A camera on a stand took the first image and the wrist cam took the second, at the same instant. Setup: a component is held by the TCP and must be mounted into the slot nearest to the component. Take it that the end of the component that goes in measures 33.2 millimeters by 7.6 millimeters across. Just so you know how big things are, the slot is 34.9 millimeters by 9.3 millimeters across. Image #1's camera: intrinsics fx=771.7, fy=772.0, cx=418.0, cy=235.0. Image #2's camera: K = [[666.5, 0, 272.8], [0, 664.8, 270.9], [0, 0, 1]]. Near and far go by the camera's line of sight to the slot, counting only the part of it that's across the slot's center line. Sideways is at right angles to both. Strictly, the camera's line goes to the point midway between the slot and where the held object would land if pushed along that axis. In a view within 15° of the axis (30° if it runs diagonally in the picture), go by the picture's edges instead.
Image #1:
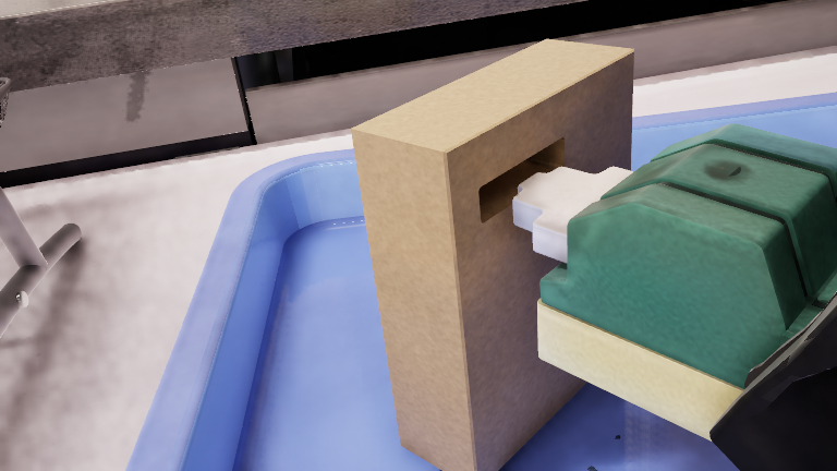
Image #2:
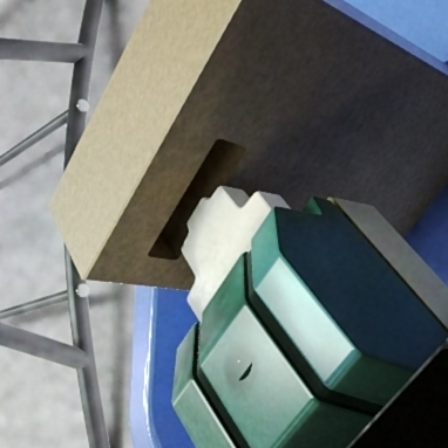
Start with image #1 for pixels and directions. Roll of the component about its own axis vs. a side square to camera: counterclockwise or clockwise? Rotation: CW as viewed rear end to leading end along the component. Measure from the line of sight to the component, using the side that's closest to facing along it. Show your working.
Across its leading end, its midline runs from (526, 177) to (527, 204)
Square to the camera, that would run from (532, 176) to (522, 206)
So it's rolled about 34° counterclockwise
Answer: Counterclockwise
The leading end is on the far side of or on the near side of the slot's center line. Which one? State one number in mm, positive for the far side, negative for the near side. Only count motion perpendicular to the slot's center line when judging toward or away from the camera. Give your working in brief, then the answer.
Image #1: leading end at (527, 191), slot at (524, 178)
Image #2: leading end at (205, 211), slot at (195, 203)
Let g be the gap along the axis, d the offset away from image #1's camera, and s the offset downward in image #1
s ≈ 2.9 mm
In image #1 it looks 1.4 mm out along the axis: 0.84 g + 0.54 d = 1.4
In image #2 it looks 0.8 mm across the axis (right is positive): 1.0 d + 0.04 s = 0.8
Solving: g = 1.2 mm, d = 0.7 mm
Answer: +0.7
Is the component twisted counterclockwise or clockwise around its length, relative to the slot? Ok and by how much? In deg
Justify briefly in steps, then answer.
Across its leading end, its midline runs from (526, 177) to (527, 204)
Matched to the slot, that would run from (527, 177) to (527, 205)
So it's rolled about 1° counterclockwise
Answer: Counterclockwise, 1°
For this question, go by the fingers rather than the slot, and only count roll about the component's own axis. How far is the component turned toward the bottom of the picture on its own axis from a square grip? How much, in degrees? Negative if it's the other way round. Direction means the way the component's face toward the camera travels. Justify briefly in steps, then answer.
Across its leading end, its midline runs from (526, 177) to (527, 204)
Square in the fingers, that would run from (526, 177) to (527, 204)
So it's rolled about 0°
Answer: 0
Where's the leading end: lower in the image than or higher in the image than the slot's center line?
Lower
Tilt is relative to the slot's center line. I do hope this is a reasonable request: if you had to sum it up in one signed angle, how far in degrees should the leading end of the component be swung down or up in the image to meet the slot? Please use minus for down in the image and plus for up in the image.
-2°
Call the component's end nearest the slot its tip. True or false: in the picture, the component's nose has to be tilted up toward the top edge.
False
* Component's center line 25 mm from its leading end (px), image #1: (618, 220)
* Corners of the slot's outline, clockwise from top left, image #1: (478, 188), (564, 136), (565, 169), (481, 224)
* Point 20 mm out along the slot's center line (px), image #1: (597, 196)
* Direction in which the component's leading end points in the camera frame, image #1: [-0.72, -0.30, 0.62]
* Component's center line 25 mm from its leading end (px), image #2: (255, 283)
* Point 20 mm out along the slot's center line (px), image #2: (233, 258)
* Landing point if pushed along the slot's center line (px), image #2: (203, 208)
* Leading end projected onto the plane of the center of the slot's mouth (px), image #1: (522, 190)
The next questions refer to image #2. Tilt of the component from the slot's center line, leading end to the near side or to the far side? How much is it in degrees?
Near side, 2°
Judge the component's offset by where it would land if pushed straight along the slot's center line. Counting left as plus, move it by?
0.8 mm
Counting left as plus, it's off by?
-0.8 mm
